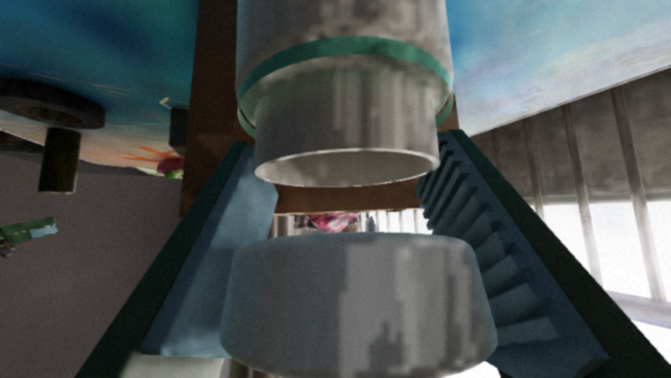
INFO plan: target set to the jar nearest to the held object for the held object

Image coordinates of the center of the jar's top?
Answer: (345, 175)

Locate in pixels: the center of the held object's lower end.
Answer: (349, 250)

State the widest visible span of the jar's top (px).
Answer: 187 px

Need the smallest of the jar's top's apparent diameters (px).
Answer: 38 px

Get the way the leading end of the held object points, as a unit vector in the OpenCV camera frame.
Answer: [-0.01, -0.92, 0.39]

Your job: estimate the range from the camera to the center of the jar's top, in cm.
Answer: 5.0 cm

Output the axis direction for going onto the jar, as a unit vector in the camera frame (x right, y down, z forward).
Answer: [-0.04, -0.99, 0.12]

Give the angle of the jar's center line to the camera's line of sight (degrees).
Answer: 79°

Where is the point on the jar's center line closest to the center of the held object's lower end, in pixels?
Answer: (348, 250)

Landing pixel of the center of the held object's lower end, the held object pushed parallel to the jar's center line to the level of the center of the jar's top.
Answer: (346, 176)

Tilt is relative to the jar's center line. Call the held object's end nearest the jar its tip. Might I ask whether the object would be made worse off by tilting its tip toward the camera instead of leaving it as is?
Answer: No

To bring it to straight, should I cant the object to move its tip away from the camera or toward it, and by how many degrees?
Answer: Tip toward the camera, 16°

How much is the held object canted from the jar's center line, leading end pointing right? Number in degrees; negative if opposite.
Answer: 0

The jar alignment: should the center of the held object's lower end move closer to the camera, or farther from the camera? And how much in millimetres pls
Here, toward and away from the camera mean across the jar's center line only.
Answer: closer, 0.3 mm

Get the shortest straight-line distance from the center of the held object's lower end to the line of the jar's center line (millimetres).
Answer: 0.3 mm
